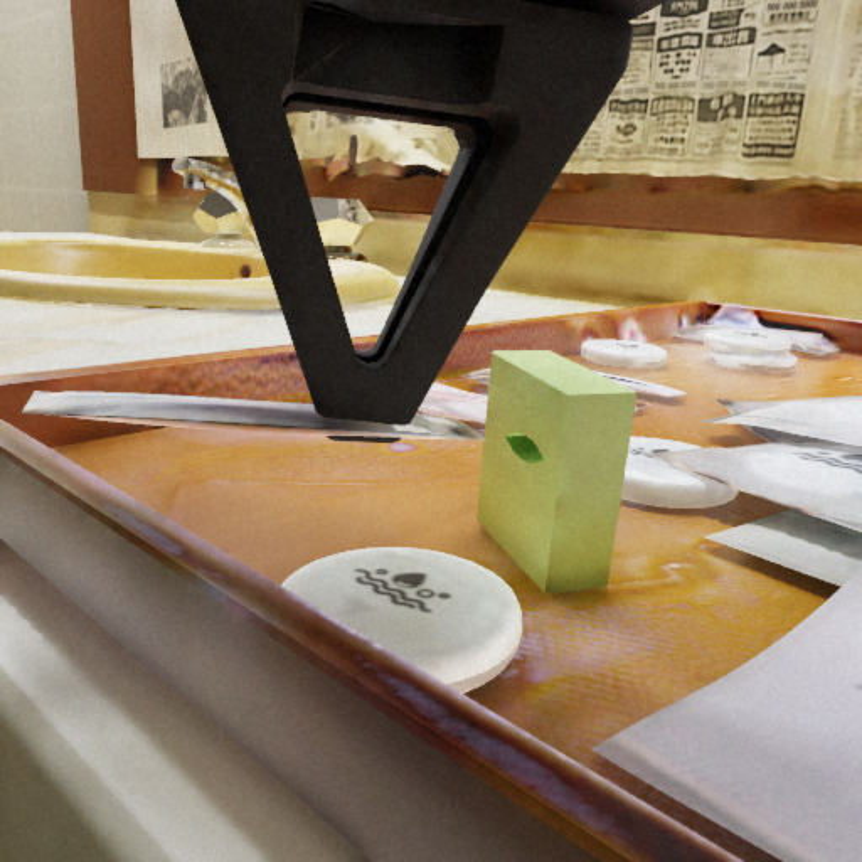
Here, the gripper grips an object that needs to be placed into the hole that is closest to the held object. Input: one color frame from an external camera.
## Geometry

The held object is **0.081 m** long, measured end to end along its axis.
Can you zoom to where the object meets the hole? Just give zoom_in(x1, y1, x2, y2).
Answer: zoom_in(90, 170, 580, 660)
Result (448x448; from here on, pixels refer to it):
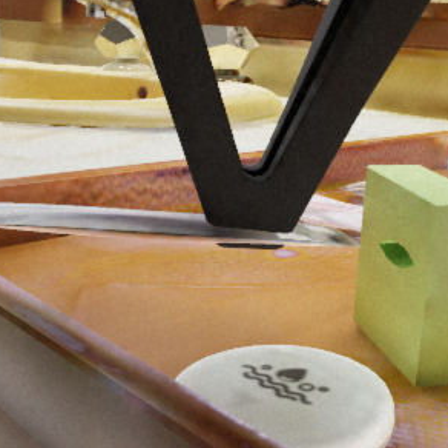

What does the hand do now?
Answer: Swing the object's rear end 6 degrees toward the bottom of the picture and 4 degrees toward the viewer, pivoting on its leading end. Move the object 4.3 mm toward the bottom of the picture and 3.0 mm away from the viewer. Then push it straight in.
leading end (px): (350, 236)
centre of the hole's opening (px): (395, 253)
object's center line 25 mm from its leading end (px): (236, 229)
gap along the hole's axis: 12.2 mm
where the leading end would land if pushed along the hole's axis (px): (400, 234)
